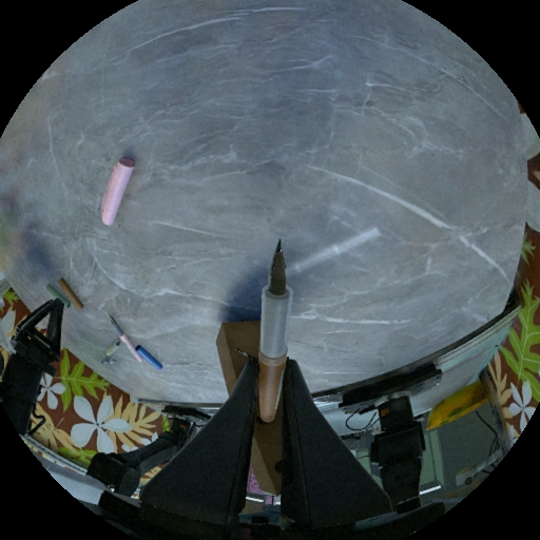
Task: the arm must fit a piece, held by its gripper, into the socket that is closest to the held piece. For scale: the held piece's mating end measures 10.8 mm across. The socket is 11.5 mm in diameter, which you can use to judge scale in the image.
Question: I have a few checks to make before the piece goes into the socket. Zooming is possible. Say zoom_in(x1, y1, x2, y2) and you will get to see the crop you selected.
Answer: zoom_in(240, 350, 350, 460)
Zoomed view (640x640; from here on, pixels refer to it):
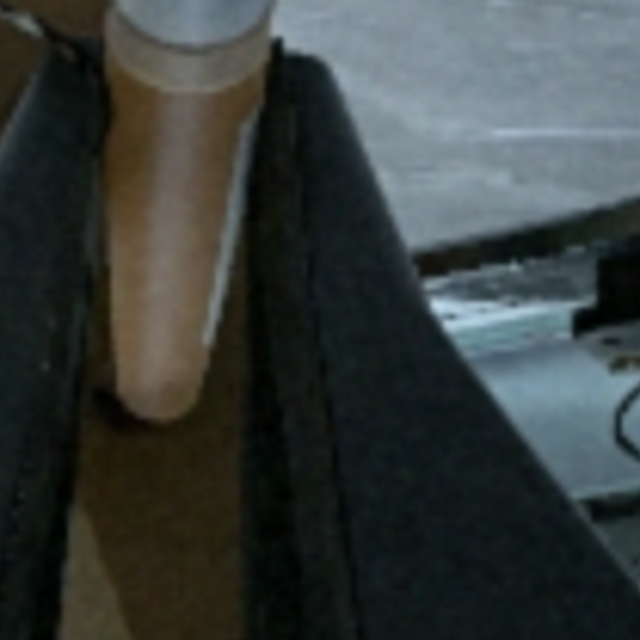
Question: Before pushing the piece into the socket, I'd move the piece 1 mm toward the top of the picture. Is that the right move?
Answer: No. Swing the piece's tail end 18 degrees to the right and 9 degrees toward the bottom of the picture, pivoting on its leading end. Then make that move, and guide it straight in.
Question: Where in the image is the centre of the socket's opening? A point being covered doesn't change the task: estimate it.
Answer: (136, 395)
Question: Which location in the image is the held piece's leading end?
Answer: (158, 390)
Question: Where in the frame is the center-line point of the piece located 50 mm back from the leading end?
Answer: (175, 201)
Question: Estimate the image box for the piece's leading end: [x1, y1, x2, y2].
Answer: [118, 356, 197, 424]
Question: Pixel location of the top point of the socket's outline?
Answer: (136, 354)
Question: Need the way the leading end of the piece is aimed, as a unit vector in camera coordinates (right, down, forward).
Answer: [-0.04, 0.87, 0.48]
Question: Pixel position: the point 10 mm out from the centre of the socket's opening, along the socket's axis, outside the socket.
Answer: (164, 382)
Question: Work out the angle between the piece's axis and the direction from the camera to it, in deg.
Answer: 20 degrees
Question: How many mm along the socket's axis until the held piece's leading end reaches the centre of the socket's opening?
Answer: 9 mm
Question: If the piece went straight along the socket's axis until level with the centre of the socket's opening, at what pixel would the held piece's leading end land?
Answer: (134, 401)
